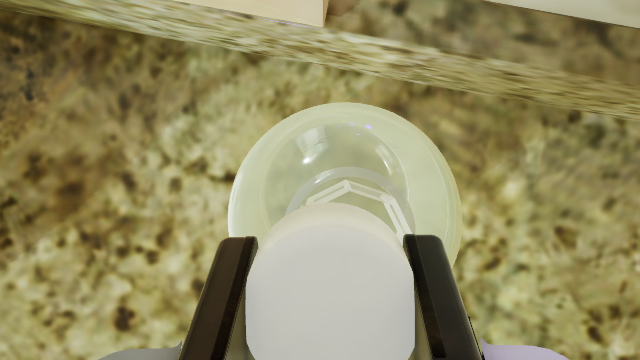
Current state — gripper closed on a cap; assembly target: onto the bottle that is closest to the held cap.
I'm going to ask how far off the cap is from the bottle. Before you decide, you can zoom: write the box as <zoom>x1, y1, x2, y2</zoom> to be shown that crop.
<zoom>190, 20, 530, 360</zoom>
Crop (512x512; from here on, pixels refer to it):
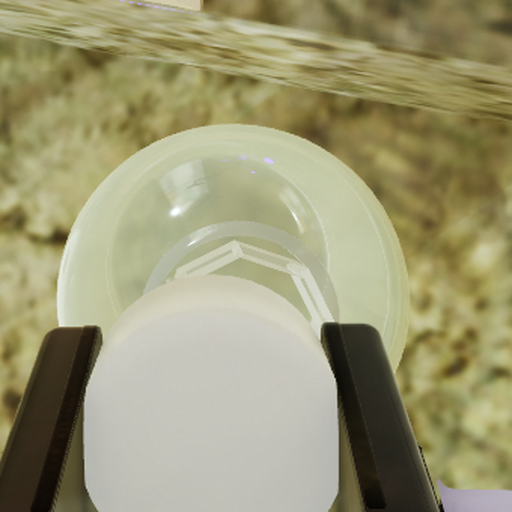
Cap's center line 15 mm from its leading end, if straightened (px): (213, 420)
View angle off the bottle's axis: 9 deg

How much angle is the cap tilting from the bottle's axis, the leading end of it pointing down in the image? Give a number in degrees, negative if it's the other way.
-6

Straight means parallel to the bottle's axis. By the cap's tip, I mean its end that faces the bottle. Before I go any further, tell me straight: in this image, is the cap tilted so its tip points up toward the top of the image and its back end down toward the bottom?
Yes
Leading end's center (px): (211, 391)
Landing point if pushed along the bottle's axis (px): (211, 385)

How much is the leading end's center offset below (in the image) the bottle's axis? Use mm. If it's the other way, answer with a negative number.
5.6

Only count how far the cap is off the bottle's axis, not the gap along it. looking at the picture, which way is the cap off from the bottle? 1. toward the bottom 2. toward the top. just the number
1

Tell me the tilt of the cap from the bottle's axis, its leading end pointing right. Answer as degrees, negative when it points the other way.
0
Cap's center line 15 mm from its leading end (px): (212, 434)

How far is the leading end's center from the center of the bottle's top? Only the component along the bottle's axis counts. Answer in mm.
Can't tell exactly from nearly end-on: roughly 0 to 11 mm. A side view would help.
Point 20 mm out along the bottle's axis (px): (255, 367)
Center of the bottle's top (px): (245, 339)
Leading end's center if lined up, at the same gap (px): (247, 344)

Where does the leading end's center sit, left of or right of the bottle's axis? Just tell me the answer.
Left

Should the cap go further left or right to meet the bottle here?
right
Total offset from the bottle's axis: 7.0 mm
